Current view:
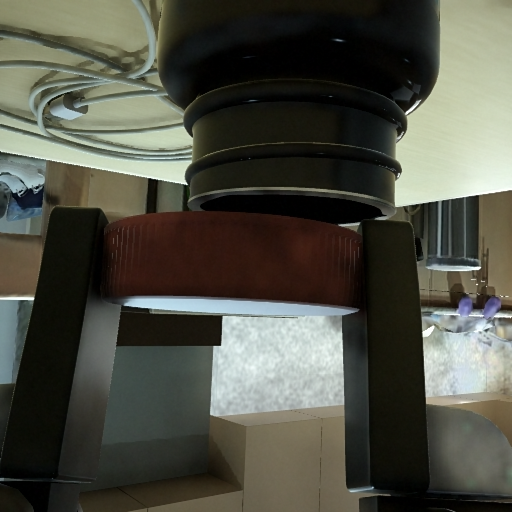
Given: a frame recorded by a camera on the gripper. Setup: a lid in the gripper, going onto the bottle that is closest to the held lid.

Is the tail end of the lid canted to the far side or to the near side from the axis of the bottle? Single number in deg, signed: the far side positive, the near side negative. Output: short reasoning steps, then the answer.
If it were straight, the lid would be seen about 83° from end-on
It's seen about 80° from end-on
Its tail end leans 83 - 80 = 3° to the near side, so its leading end points to the far side
So: -3
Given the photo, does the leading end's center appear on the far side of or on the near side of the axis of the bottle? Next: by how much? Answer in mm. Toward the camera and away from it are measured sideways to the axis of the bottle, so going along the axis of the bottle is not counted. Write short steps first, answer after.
Leading end at [236, 239], bottle at [290, 212]
Gap along the axis ≈ 5.6 mm
Pushed straight on, it lands at [238, 204]
Its miss has a component of 5.7 px to the near side
Scale that way ≈ 1.03 px/mm
Offset = 5.7 / 1.03 = 5.5 mm
So: Near side, 5.5 mm
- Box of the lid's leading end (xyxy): [104, 211, 366, 258]
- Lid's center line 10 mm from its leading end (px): [233, 302]
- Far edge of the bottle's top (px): [286, 227]
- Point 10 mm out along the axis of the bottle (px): [288, 271]
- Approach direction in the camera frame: [0.04, -1.00, 0.09]
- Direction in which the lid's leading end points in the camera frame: [0.04, -0.99, 0.14]
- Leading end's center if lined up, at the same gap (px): [289, 245]
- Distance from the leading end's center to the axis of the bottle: 10.3 mm
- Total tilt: 3 degrees
